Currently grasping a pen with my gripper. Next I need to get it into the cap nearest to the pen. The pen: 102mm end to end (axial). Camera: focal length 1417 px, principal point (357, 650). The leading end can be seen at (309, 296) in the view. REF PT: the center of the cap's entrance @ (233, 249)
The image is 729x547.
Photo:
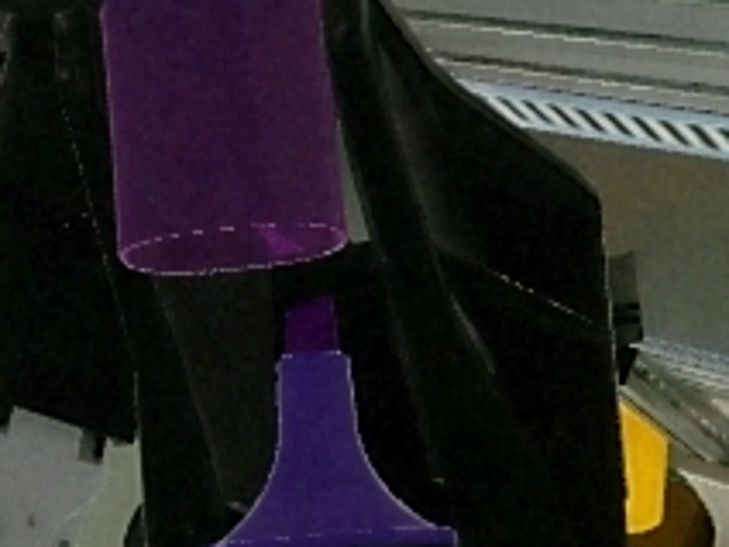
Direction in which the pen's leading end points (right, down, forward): [-0.07, -1.00, 0.01]
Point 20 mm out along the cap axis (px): (248, 418)
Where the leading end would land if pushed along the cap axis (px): (300, 193)
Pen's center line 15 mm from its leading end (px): (319, 438)
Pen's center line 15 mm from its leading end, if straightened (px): (321, 437)
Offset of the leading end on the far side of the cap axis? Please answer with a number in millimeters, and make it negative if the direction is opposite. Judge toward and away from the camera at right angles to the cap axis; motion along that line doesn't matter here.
-17.2
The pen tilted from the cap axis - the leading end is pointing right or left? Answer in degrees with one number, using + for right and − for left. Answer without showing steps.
1
